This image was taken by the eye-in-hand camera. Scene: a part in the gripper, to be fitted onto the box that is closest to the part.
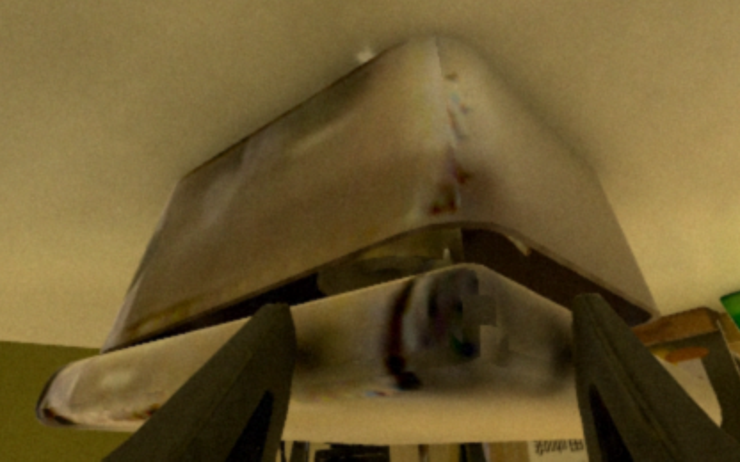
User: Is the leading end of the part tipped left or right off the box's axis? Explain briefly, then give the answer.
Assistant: Leading end at x=403, y=369
20 mm back along its center line: x=400, y=428
If it were straight, that would be at x=404, y=428
The difference has a component of 4.6 px left
At about 2.64 px/mm, that's 4.6 / 2.64 = 1.7 mm
Its tail end leans asin(1.7 / 20) = 5° that way, so its leading end points right
So: Right
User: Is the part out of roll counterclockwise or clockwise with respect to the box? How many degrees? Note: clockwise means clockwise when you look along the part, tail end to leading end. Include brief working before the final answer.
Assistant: Across its leading end, its midline runs from x=260, y=387 to x=634, y=338
Matched to the box, that would run from x=259, y=387 to x=635, y=339
So it's rolled about 0°
So: 0°
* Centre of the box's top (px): x=402, y=338
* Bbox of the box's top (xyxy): [78, 206, 673, 384]
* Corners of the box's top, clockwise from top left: x=78, y=359, x=471, y=206, x=673, y=320, x=378, y=384
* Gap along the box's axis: 12.4 mm
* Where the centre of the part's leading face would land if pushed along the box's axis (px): x=402, y=336
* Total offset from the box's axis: 3.6 mm
